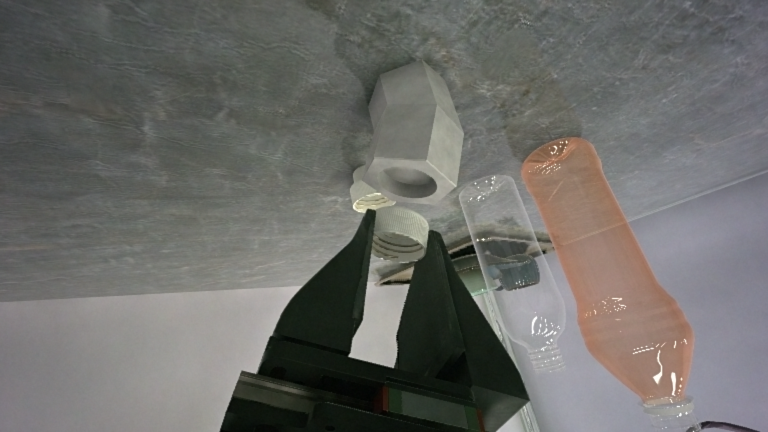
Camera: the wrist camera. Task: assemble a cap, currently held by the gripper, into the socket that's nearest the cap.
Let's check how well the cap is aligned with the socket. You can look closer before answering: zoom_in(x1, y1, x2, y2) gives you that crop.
zoom_in(320, 130, 470, 280)
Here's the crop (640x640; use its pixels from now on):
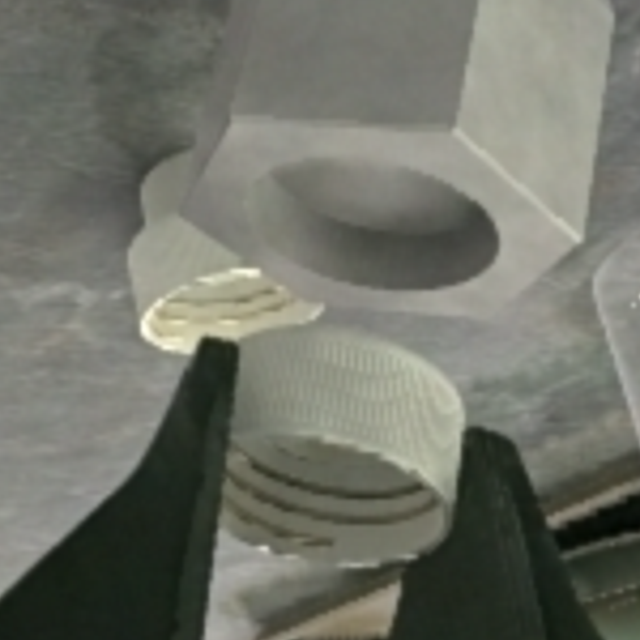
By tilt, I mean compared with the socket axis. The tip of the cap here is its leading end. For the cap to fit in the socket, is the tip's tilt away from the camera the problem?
Yes
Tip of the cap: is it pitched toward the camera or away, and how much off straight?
Away, 9°
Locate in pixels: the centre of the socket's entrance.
(370, 229)
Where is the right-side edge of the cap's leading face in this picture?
(463, 418)
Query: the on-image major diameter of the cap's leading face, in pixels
259
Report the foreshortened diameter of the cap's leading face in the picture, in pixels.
135
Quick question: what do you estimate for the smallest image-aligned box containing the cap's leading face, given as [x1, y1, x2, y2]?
[208, 318, 464, 459]
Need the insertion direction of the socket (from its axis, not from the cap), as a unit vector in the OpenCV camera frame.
[0.20, -0.90, 0.39]
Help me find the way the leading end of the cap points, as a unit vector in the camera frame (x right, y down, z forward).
[0.18, -0.83, 0.53]
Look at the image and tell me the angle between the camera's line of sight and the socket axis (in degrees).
61
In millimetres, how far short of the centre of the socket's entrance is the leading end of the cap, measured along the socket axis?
21.6 mm
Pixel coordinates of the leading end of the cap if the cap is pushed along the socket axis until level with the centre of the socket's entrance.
(369, 228)
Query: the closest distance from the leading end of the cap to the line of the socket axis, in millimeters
0.2
